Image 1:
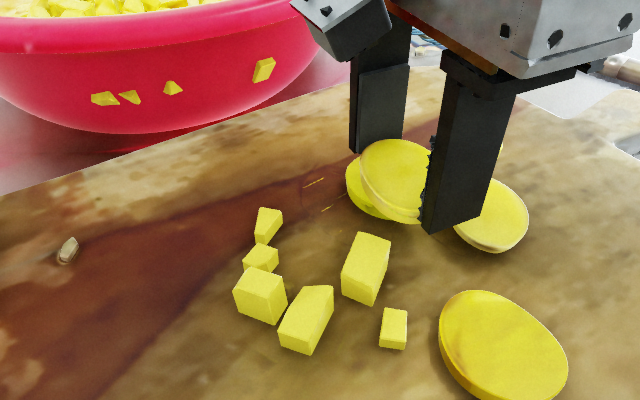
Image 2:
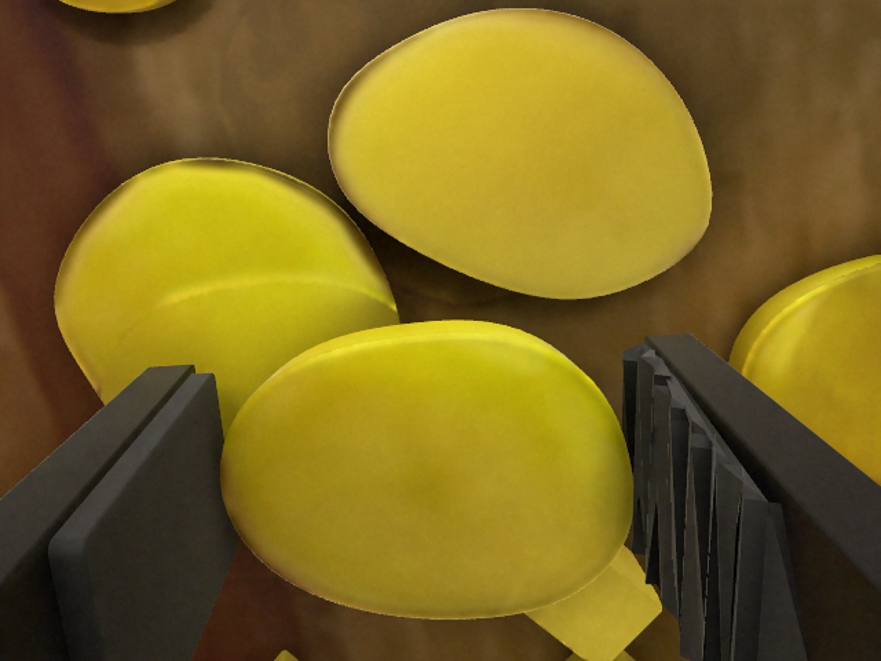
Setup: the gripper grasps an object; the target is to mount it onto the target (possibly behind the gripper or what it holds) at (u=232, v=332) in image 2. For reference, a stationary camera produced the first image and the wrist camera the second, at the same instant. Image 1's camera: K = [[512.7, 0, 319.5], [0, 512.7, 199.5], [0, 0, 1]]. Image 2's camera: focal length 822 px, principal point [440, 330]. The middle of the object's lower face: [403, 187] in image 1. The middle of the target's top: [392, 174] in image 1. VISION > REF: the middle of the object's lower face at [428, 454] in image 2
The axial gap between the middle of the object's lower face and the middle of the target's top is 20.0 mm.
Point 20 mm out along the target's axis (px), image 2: [204, 371]
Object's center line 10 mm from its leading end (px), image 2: [429, 485]
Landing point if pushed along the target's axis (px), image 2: [425, 405]
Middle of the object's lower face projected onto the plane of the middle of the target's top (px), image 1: [399, 215]
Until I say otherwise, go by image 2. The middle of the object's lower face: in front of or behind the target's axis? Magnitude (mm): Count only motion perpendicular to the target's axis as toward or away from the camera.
3.7 mm behind
